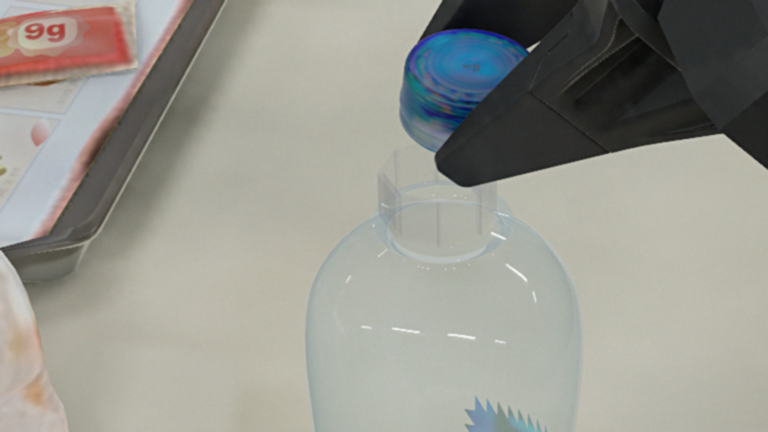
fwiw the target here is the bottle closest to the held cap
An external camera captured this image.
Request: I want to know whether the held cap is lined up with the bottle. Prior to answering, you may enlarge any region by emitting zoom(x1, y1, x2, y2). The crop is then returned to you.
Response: zoom(350, 0, 630, 280)
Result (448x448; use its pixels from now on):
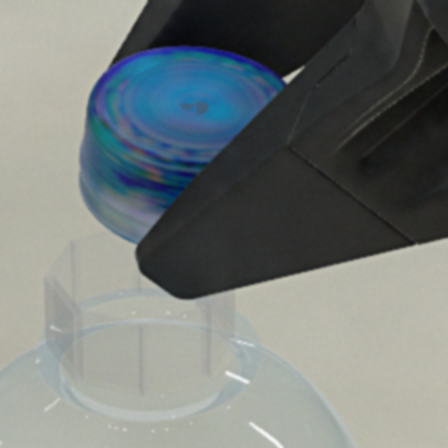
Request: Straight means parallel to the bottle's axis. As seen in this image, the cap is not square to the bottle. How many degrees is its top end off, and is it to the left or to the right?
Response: 5 degrees, to the right
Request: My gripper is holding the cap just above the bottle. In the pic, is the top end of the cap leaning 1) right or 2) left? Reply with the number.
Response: 1
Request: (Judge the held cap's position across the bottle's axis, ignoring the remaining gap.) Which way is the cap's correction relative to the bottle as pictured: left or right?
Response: Left
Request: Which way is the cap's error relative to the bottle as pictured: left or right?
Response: Right
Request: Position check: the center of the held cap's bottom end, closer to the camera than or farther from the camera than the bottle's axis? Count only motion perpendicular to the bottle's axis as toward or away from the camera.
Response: Farther
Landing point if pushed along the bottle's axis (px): (187, 218)
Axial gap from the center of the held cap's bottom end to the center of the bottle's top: 5.0 mm
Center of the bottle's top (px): (139, 274)
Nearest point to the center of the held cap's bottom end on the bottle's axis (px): (139, 245)
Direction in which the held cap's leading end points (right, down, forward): [-0.06, 0.77, 0.64]
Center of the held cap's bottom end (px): (187, 189)
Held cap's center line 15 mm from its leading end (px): (196, 107)
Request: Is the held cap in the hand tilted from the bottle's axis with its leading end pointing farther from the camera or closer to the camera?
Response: Farther
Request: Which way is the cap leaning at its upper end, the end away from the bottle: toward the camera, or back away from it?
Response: Toward the camera
